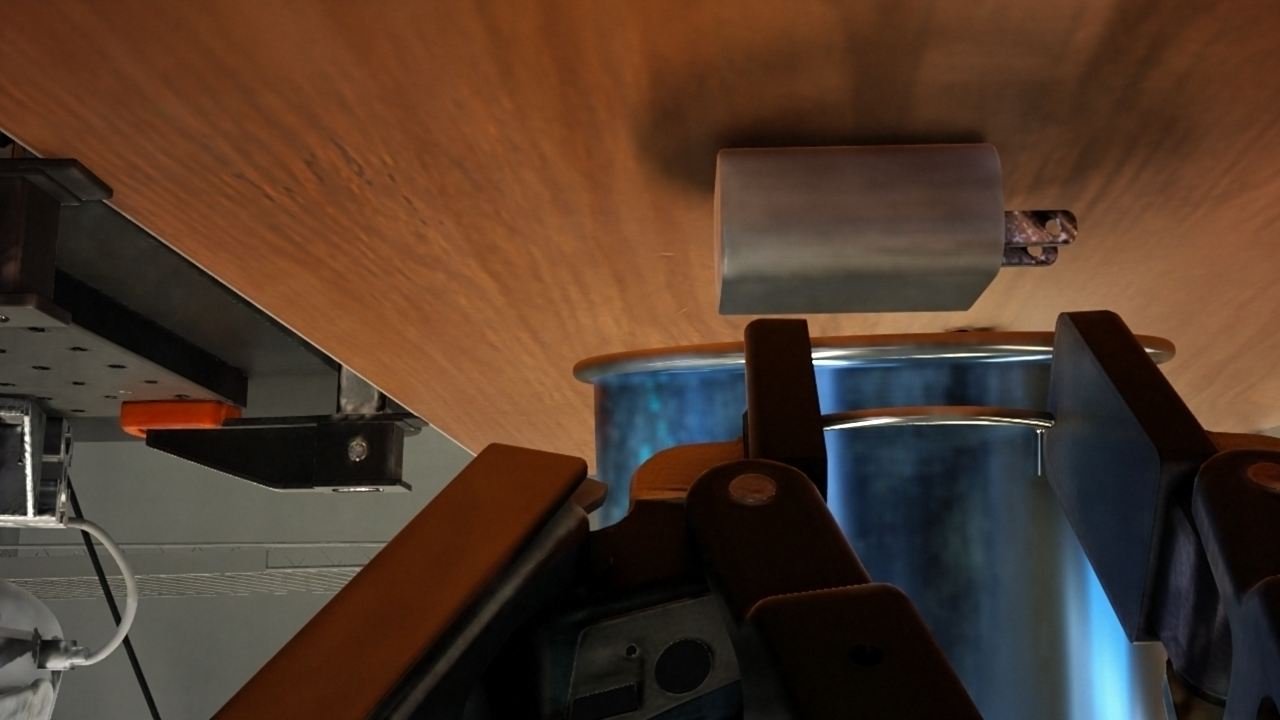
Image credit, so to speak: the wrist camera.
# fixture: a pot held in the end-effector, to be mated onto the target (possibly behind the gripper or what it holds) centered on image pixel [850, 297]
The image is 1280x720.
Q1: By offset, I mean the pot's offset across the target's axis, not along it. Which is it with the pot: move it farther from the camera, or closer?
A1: Move it farther from the camera, 12.4 mm.
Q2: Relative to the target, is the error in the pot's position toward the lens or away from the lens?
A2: Toward the lens
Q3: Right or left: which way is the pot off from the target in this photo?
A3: It's off to the right.
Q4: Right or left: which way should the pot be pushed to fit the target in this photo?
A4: It should be pushed to the left.
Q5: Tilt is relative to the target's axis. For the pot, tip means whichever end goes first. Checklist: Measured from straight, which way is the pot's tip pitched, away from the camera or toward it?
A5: The tip is pitched 9° toward the camera.
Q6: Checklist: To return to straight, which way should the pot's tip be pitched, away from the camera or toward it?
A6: The tip should be pitched 9° away from the camera.
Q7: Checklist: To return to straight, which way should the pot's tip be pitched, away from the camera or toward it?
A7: The tip should be pitched 9° away from the camera.
